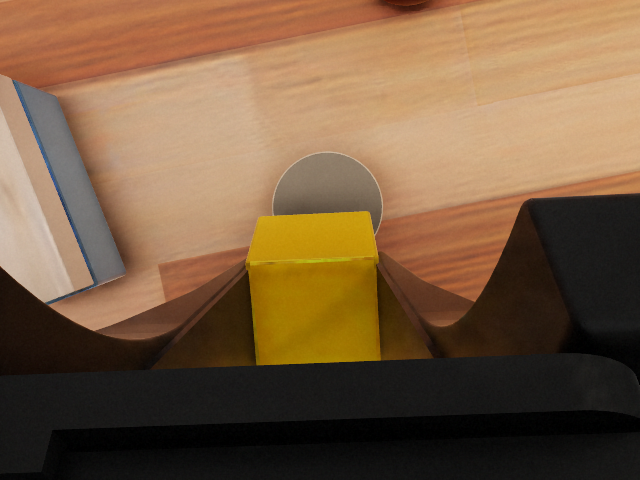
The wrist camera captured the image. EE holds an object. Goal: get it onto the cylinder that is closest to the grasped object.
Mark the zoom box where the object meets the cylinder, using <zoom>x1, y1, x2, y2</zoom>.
<zoom>140, 80, 510, 450</zoom>
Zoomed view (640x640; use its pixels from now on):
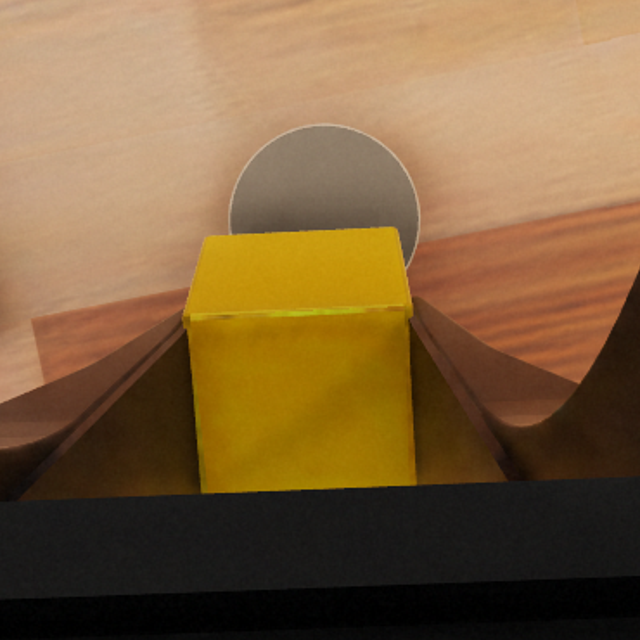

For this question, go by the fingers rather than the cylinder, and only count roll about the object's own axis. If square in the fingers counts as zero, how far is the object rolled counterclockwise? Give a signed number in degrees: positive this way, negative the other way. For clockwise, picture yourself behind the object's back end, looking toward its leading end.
0

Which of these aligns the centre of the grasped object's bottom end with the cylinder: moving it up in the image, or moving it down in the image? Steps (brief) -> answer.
Leading end at [306, 321], cylinder at [324, 220]
Gap along the axis ≈ 7.9 mm
Pushed straight on, it lands at [306, 316]
Its miss has a component of 96.3 px down in the image
Scale that way ≈ 6.34 px/mm
Offset = 96.3 / 6.34 = 15.2 mm
Final answer: up

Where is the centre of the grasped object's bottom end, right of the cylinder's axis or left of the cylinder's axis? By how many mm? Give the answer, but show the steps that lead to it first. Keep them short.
Leading end at [306, 321], cylinder at [324, 220]
Gap along the axis ≈ 7.9 mm
Pushed straight on, it lands at [306, 316]
Its miss has a component of 17.9 px left
Scale that way ≈ 6.35 px/mm
Offset = 17.9 / 6.35 = 2.8 mm
Final answer: left, 2.8 mm

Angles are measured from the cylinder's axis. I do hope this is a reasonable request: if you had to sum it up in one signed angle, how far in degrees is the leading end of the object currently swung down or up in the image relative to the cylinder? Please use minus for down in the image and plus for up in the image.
+18°

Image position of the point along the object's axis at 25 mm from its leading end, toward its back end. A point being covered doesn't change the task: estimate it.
[303, 400]

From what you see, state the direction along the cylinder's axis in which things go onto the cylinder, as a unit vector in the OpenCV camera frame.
[0.00, -0.06, 1.00]

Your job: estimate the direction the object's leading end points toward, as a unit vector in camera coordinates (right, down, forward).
[0.01, -0.37, 0.93]

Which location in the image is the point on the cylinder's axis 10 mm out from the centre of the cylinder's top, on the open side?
[325, 221]

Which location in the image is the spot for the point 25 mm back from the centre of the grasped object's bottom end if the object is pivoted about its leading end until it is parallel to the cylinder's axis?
[305, 341]

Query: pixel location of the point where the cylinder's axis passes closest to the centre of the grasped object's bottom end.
[325, 221]
